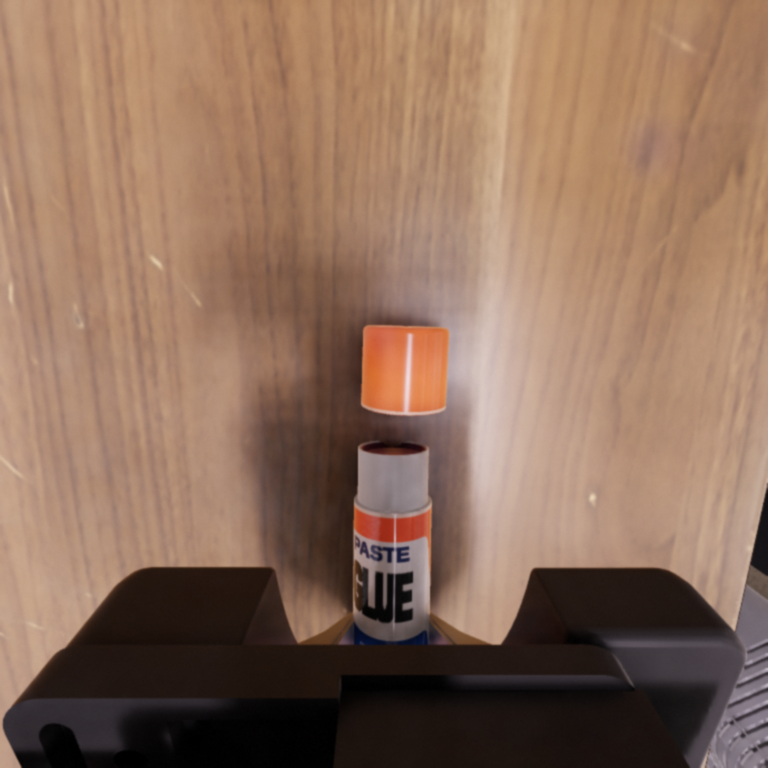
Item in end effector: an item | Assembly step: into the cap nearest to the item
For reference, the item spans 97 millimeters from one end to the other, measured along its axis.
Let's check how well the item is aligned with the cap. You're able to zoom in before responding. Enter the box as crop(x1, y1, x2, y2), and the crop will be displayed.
crop(220, 330, 610, 720)
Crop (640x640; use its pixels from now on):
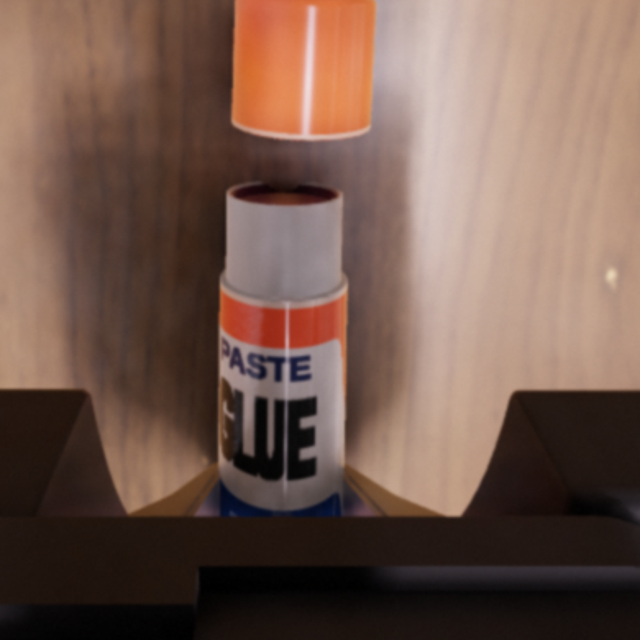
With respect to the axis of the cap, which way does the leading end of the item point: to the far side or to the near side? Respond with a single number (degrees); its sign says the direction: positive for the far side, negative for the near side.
6.5
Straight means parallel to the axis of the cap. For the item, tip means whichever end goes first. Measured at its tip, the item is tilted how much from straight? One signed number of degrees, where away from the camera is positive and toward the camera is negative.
+6.5°
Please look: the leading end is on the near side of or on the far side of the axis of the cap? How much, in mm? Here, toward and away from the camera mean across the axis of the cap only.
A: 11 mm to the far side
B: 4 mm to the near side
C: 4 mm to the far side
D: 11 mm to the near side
C
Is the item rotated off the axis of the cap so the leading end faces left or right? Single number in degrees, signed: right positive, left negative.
-1.4
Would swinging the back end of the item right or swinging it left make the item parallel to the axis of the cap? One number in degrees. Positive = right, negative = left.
-1.4
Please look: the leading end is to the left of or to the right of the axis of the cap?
Left
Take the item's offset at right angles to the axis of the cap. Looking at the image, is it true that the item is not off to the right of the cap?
Yes
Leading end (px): [284, 191]
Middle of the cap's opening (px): [300, 123]
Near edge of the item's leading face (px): [283, 205]
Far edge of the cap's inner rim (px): [300, 110]
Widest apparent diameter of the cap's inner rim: 128 px
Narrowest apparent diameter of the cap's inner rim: 29 px
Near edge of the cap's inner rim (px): [300, 139]
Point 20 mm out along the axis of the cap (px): [297, 219]
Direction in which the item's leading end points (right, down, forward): [0.01, -1.00, -0.06]
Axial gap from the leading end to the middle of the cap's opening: 16 mm
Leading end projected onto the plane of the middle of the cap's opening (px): [286, 118]
